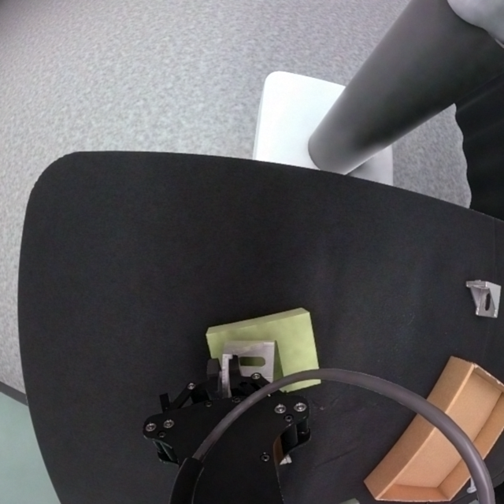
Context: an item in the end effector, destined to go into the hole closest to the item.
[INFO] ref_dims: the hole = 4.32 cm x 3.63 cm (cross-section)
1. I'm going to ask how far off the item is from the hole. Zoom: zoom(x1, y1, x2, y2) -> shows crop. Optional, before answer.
zoom(180, 260, 310, 390)
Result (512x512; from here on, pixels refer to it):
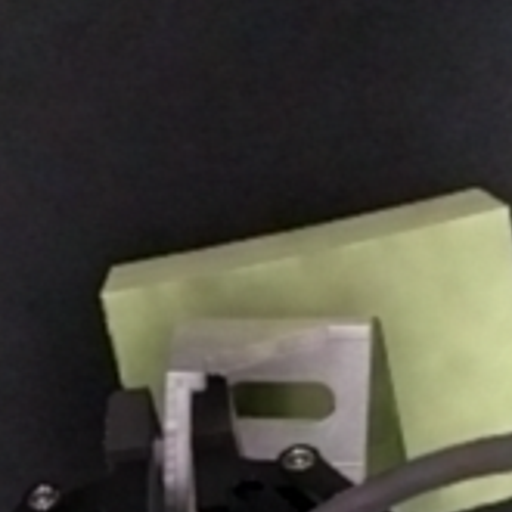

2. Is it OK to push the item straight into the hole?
No. Roll the item 13° counterclockwise, as seen from its back end. Move the item 4.8 mm right and 7.2 mm farther from the camera. Then guide it straight in.

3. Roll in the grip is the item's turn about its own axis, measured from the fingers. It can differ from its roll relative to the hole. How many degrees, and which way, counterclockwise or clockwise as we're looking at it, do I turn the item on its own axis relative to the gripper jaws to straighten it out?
12 degrees counterclockwise

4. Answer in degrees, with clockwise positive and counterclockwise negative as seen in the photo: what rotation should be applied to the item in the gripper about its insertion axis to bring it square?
-12°

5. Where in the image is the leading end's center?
[267, 392]

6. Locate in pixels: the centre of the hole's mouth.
[295, 415]

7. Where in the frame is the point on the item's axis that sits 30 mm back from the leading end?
[275, 445]

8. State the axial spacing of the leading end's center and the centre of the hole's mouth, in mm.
2.5 mm

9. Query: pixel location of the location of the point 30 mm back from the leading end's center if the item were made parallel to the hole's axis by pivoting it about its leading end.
[275, 449]

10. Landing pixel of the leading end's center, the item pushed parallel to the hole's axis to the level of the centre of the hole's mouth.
[267, 388]
